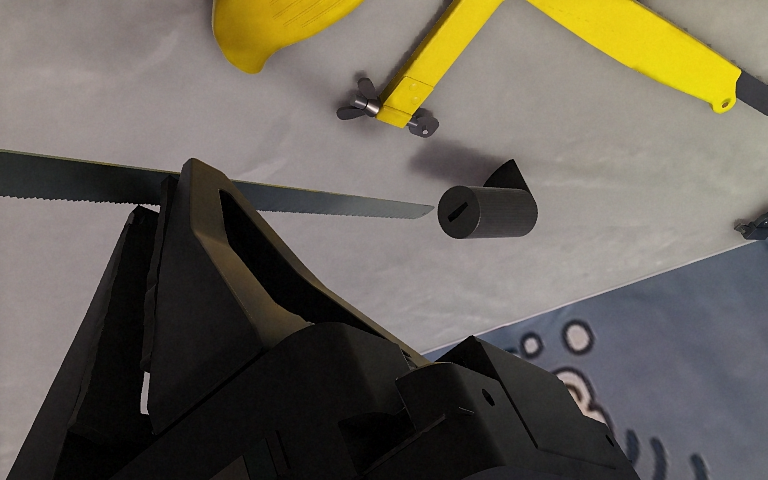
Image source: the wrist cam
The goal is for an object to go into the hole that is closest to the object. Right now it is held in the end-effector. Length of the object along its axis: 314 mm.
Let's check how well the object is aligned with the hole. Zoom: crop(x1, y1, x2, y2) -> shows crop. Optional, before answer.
crop(360, 130, 500, 270)
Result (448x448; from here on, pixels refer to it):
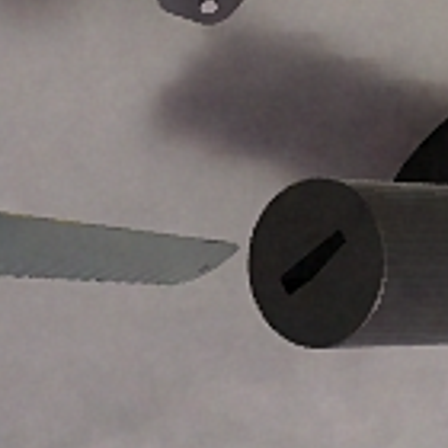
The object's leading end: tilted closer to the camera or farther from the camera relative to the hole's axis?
Farther
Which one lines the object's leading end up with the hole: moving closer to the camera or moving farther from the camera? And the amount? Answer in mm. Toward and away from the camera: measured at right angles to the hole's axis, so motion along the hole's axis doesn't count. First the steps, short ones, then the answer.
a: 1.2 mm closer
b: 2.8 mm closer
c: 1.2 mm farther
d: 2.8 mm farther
Leading end at (215, 265), hole at (314, 263)
Gap along the axis ≈ 29.0 mm
Pushed straight in, it lands at (328, 267)
Its miss has a component of 14.1 px closer to the camera
Scale that way ≈ 4.96 px/mm
Offset = 14.1 / 4.96 = 2.8 mm
Final answer: d
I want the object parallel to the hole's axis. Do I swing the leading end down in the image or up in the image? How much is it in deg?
Up, 1°
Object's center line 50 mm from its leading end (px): (107, 255)
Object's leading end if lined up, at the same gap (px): (201, 261)
